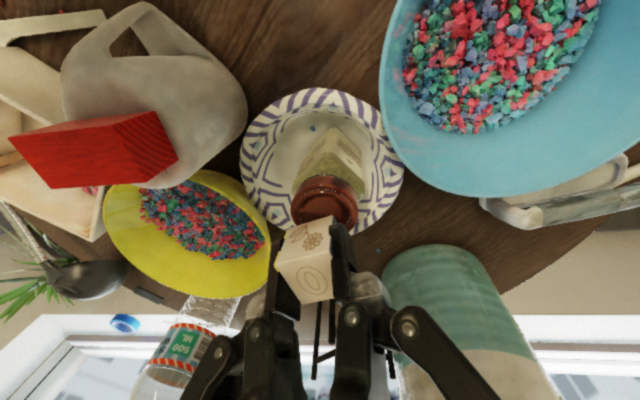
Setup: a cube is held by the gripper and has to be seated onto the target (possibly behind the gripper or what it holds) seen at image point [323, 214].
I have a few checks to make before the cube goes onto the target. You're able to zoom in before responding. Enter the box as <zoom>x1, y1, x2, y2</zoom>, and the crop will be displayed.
<zoom>230, 110, 410, 290</zoom>
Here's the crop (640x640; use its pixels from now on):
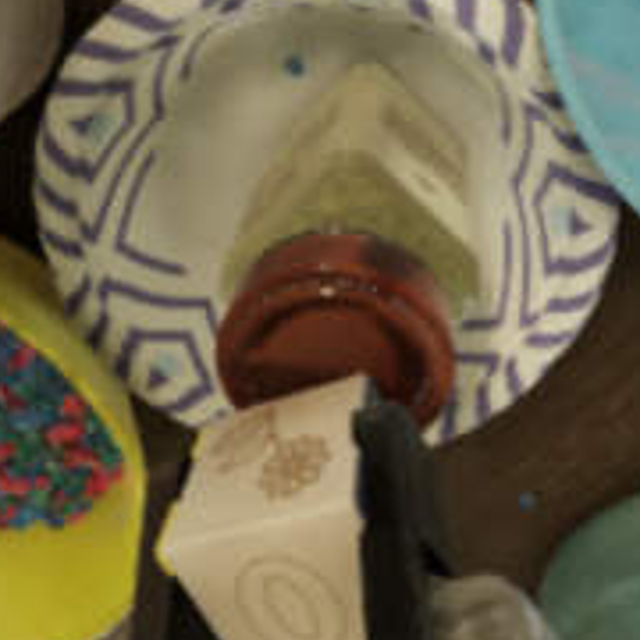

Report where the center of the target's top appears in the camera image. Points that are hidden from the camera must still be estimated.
[333, 371]

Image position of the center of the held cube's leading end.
[319, 466]

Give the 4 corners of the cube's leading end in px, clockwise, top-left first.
[201, 420], [368, 369], [434, 510], [278, 549]

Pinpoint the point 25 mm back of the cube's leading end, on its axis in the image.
[300, 579]

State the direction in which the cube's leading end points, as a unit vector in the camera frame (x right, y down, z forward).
[0.11, -0.49, 0.87]

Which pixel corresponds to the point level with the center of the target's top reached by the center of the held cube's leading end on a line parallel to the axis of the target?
[329, 399]

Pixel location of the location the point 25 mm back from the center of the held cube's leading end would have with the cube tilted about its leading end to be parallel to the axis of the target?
[302, 588]

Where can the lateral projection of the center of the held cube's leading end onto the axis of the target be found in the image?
[324, 437]

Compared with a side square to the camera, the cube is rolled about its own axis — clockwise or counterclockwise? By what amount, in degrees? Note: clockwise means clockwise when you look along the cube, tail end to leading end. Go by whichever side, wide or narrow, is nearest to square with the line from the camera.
counterclockwise, 31°

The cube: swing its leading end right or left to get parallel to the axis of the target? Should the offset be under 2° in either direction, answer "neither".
neither

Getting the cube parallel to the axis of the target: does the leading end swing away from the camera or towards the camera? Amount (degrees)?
towards, 4°

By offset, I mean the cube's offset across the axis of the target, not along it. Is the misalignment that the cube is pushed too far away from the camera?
Yes

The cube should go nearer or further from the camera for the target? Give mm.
Nearer, 6 mm.
